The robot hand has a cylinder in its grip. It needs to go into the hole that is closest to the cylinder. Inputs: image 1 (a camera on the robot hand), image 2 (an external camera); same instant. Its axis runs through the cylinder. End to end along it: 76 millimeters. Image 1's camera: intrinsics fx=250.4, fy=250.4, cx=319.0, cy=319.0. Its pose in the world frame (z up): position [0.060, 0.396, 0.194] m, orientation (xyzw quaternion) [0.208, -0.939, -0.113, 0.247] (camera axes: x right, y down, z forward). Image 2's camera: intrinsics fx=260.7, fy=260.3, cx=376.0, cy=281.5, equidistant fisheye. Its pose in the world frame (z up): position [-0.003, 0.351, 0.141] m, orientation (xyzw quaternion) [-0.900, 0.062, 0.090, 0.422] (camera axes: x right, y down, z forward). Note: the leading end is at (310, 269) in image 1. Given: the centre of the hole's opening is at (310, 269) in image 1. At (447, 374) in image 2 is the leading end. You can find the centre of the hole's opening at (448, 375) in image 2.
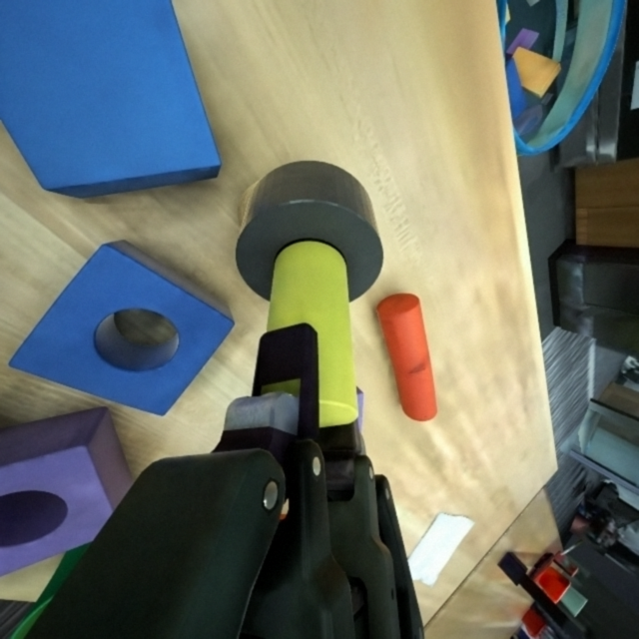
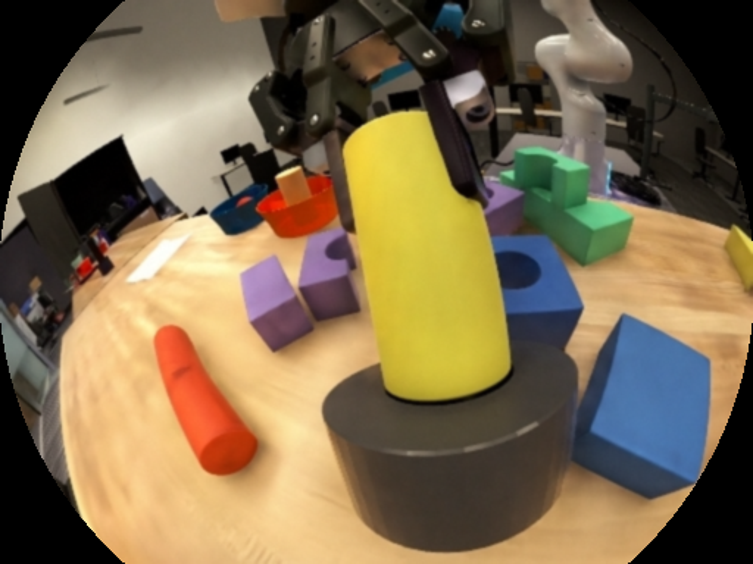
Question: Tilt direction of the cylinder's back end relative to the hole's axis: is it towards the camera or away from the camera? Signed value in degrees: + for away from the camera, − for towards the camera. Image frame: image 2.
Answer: 0.8
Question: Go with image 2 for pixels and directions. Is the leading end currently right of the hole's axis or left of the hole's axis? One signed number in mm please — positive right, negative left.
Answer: -0.2
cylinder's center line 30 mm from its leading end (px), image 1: (310, 316)
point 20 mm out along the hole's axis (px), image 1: (310, 298)
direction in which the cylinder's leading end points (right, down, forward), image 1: [-0.01, -0.83, 0.55]
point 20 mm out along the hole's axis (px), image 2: (438, 312)
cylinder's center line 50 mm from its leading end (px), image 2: (415, 212)
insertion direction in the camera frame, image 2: [0.18, 0.98, -0.04]
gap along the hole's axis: 0.3 mm
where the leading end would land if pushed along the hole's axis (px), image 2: (447, 375)
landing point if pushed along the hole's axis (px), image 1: (310, 269)
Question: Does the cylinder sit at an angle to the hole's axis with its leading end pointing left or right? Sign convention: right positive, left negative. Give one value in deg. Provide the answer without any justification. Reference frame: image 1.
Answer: 0.1
